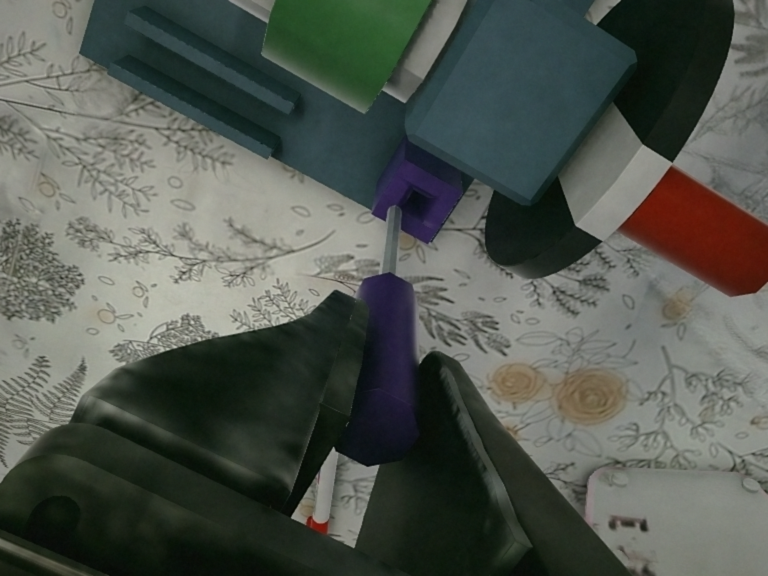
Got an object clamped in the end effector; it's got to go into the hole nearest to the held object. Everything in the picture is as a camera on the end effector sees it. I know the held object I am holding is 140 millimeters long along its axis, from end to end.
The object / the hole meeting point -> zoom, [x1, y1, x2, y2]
[340, 150, 470, 280]
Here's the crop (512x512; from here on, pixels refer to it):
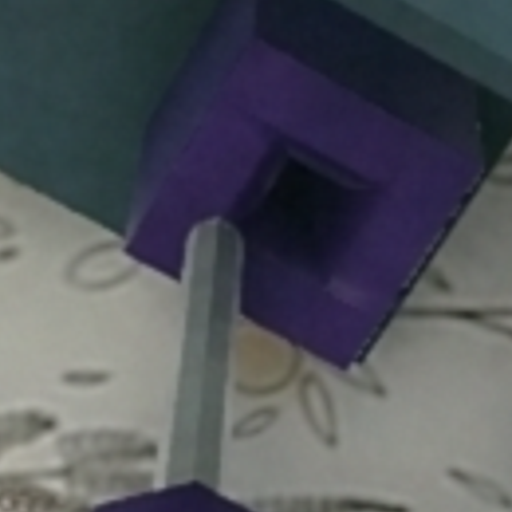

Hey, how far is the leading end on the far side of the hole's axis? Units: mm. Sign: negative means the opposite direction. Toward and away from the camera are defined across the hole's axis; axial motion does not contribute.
+1.4

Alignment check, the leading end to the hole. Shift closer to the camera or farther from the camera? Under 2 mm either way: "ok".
ok

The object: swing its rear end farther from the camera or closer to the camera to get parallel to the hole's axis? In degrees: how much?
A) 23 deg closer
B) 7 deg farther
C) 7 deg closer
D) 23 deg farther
B

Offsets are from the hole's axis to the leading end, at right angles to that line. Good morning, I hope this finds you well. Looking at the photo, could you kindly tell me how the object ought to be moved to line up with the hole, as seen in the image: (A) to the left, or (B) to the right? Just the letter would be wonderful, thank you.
B

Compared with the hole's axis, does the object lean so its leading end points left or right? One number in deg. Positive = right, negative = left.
0
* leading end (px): [215, 239]
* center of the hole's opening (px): [301, 210]
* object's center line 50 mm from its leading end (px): [197, 416]
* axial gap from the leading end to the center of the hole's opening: 5.0 mm
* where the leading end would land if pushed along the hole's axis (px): [217, 218]
